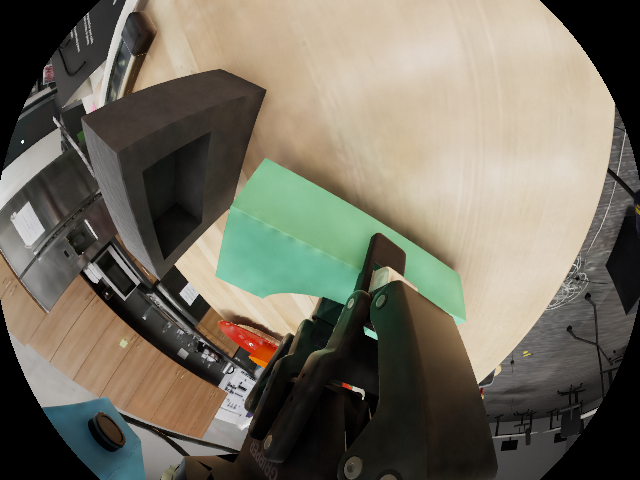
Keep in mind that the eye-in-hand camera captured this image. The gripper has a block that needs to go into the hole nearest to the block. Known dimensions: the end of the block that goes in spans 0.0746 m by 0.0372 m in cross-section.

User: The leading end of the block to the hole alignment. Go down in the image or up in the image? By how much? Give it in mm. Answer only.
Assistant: 9.0 mm down
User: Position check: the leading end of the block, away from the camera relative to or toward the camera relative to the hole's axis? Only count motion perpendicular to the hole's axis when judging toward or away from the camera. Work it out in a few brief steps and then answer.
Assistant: Leading end at (233, 224), hole at (180, 204)
Gap along the axis ≈ 33.1 mm
Pushed straight in, it lands at (192, 194)
Its miss has a component of 3.6 px away from the camera
Scale that way ≈ 0.78 px/mm
Offset = 3.6 / 0.78 = 4.6 mm
=> Away
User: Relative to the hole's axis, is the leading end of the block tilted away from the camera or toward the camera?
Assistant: Toward
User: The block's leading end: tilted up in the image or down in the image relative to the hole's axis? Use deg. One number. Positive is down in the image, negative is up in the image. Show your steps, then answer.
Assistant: Leading end at (233, 224)
50 mm back along its center line: (311, 263)
If it were straight, that would be at (307, 275)
The difference has a component of 13.4 px up in the image
At about 1.74 px/mm, that's 13.4 / 1.74 = 7.7 mm
Its back end leans asin(7.7 / 50) = 9° that way, so its leading end points down in the image
=> 9
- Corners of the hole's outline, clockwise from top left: (142, 171), (211, 131), (202, 222), (164, 261)
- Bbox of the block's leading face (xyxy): [214, 157, 265, 276]
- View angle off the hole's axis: 61 degrees
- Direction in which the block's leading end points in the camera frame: [-0.86, -0.44, -0.26]
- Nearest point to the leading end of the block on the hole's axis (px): (222, 237)
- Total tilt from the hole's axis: 12 degrees
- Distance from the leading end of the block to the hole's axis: 10.1 mm
